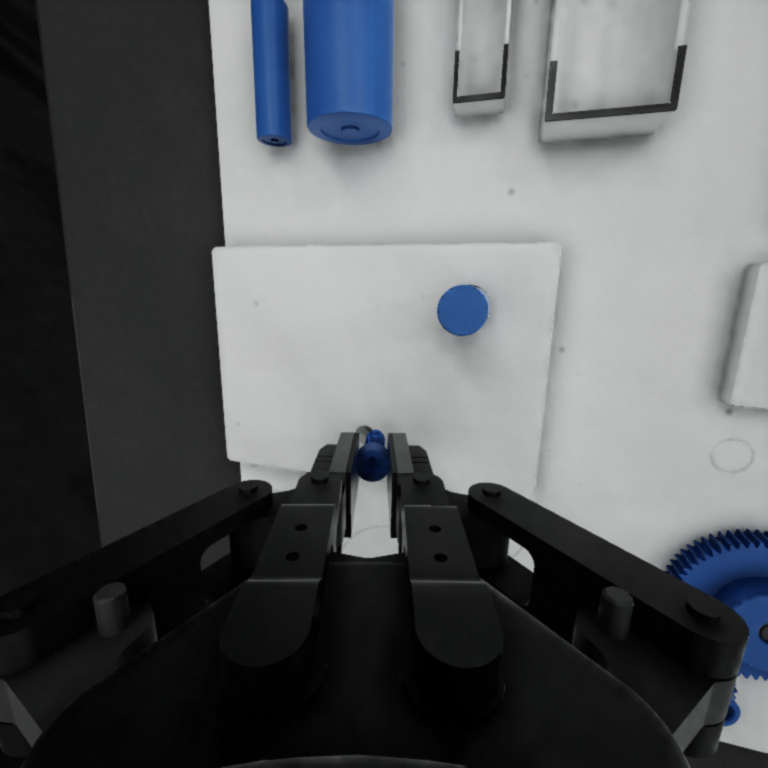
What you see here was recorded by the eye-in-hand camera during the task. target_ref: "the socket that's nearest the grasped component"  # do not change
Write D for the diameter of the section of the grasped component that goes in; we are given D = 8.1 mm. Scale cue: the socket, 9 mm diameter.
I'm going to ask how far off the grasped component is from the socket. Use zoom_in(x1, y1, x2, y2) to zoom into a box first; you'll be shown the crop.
zoom_in(310, 390, 420, 500)
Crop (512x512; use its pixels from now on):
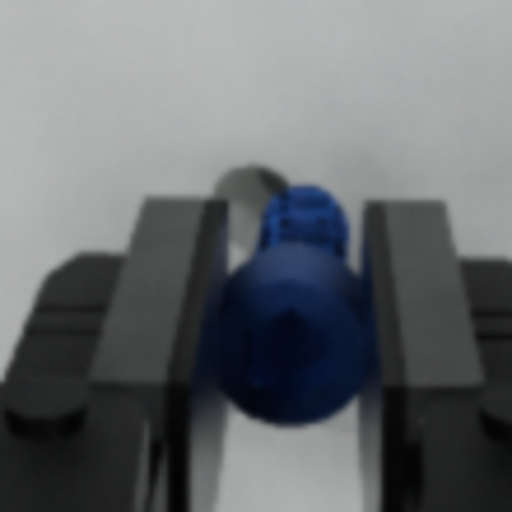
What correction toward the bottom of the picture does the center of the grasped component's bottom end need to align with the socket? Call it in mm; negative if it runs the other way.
2.3
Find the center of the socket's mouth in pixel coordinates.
(254, 209)
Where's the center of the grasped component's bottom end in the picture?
(305, 226)
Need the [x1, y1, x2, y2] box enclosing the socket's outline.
[212, 166, 297, 252]
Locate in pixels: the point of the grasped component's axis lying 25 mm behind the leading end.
(291, 339)
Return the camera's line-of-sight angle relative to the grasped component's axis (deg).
21°
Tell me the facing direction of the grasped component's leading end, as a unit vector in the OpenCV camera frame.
[0.02, -0.23, 0.97]
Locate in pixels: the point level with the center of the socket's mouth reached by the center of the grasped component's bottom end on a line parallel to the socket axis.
(331, 195)
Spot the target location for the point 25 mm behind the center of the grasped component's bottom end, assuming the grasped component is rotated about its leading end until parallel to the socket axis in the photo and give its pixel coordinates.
(215, 331)
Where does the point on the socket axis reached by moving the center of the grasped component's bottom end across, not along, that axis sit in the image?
(224, 241)
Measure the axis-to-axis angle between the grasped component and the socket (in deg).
14°
